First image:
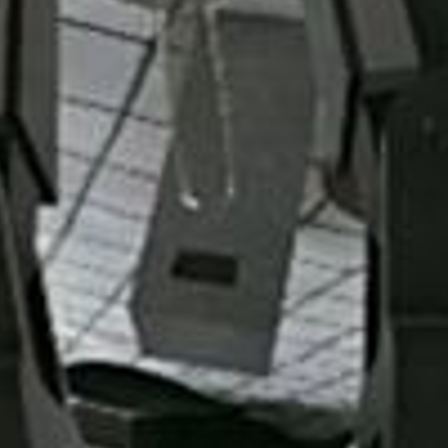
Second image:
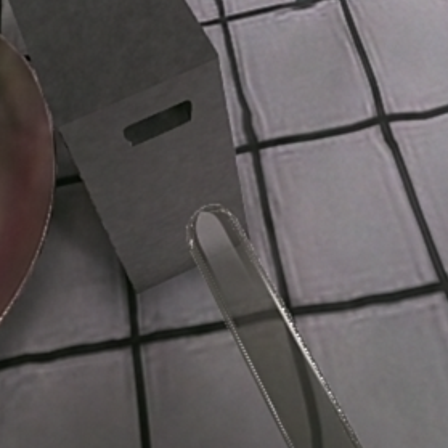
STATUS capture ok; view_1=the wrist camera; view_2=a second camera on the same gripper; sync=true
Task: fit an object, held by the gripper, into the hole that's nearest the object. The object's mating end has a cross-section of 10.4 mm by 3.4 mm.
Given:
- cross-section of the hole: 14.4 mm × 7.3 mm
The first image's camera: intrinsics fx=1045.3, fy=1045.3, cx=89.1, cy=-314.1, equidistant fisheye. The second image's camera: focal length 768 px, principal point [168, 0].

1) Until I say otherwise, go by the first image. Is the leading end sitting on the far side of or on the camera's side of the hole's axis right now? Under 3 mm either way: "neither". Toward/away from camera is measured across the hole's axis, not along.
far side
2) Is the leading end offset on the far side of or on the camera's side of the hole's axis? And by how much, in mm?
far side, 9.8 mm
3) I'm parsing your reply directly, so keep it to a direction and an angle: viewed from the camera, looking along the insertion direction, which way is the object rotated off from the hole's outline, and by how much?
counterclockwise 19°
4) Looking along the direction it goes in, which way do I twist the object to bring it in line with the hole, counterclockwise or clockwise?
Twist it 19° clockwise.
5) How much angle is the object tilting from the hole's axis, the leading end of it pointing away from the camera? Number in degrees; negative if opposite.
1
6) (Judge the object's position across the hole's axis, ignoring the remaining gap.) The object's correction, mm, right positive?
-1.6 mm
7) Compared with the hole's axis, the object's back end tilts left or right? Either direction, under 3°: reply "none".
none
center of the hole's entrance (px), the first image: [205, 267]
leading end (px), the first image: [209, 201]
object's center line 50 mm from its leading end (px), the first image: [196, 100]
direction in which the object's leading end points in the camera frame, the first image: [0.14, 0.74, 0.66]
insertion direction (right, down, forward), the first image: [0.11, 0.75, 0.65]
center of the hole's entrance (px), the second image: [159, 123]
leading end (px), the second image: [201, 211]
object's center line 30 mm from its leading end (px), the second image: [279, 359]
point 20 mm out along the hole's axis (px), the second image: [201, 209]
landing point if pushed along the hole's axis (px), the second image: [171, 148]
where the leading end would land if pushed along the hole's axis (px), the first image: [210, 225]
